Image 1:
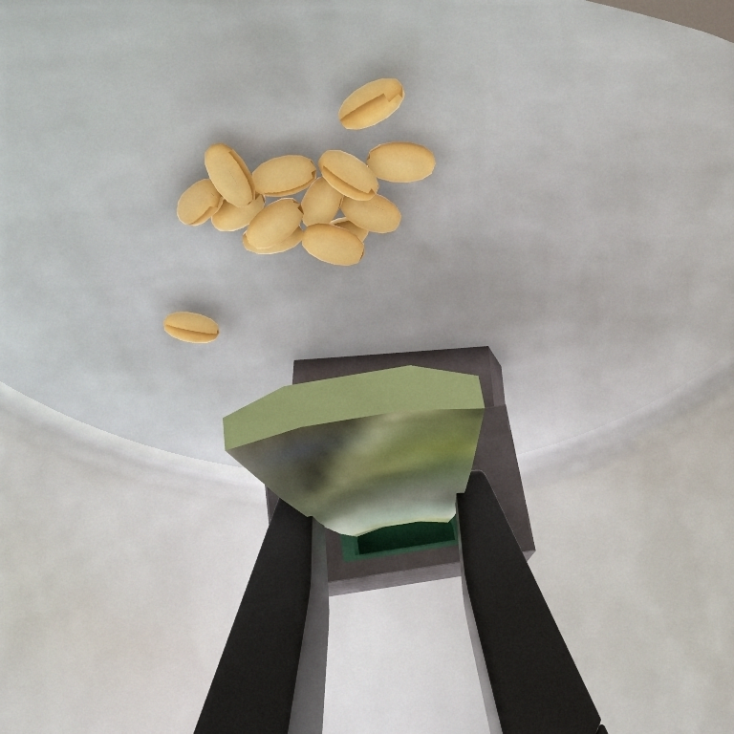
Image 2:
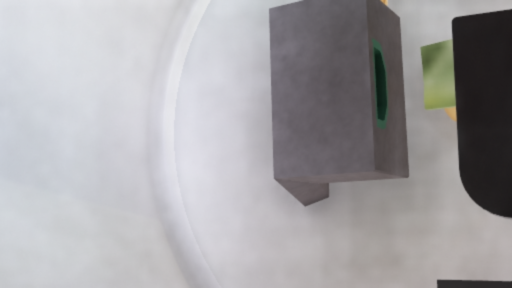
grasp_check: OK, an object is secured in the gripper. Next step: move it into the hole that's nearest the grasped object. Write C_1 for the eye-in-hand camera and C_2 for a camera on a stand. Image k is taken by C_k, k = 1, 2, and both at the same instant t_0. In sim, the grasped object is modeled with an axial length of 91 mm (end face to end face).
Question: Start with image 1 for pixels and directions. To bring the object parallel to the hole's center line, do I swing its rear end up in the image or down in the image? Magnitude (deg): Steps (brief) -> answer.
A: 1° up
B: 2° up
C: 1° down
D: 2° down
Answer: Leading end at (400, 516)
50 mm back along its center line: (382, 470)
If it were straight, that would be at (382, 457)
The difference has a component of 13.2 px down in the image
At about 7.32 px/mm, that's 13.2 / 7.32 = 1.8 mm
Its rear end leans asin(1.8 / 50) = 2° that way, so its leading end points up in the image
Final answer: B
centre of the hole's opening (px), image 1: (402, 526)
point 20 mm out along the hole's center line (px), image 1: (397, 509)
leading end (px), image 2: (423, 79)
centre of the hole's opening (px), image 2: (381, 85)
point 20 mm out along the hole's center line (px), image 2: (451, 74)
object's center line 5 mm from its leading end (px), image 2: (441, 76)
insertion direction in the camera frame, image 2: [-0.85, 0.09, 0.52]
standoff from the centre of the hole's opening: 12.2 mm
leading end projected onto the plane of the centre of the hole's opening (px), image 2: (381, 85)
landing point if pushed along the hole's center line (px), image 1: (403, 525)
